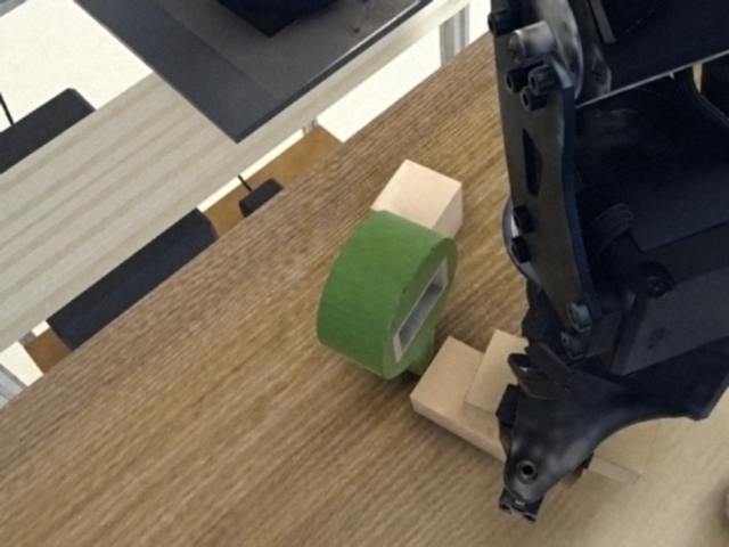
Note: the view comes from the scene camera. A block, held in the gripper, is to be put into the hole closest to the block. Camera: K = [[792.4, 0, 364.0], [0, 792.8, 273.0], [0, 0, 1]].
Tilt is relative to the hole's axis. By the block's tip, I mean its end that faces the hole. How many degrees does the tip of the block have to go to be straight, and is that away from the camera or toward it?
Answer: 2°, away from the camera

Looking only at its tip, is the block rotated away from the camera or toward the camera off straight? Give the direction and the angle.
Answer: Toward the camera, 2°

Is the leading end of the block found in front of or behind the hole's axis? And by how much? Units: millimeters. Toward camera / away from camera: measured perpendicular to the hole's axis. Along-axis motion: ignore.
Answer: In front, 2.0 mm

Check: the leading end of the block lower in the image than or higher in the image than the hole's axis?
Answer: Lower

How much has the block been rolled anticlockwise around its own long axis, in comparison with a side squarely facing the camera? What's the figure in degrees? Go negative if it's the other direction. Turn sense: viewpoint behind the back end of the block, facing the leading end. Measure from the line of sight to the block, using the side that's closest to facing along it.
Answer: -21

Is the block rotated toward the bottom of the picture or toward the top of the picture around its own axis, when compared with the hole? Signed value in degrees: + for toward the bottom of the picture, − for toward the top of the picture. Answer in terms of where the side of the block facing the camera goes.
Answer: 2

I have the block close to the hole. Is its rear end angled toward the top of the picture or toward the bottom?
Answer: Top

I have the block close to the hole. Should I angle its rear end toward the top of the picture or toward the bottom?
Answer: Bottom
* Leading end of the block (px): [479, 372]
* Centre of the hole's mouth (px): [421, 309]
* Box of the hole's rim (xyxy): [398, 265, 442, 353]
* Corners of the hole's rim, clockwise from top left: [441, 265], [442, 288], [401, 353], [398, 332]
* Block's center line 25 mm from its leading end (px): [548, 399]
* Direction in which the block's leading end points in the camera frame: [-0.89, -0.33, 0.32]
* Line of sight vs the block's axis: 82°
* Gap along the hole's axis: 29.1 mm
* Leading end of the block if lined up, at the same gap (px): [494, 344]
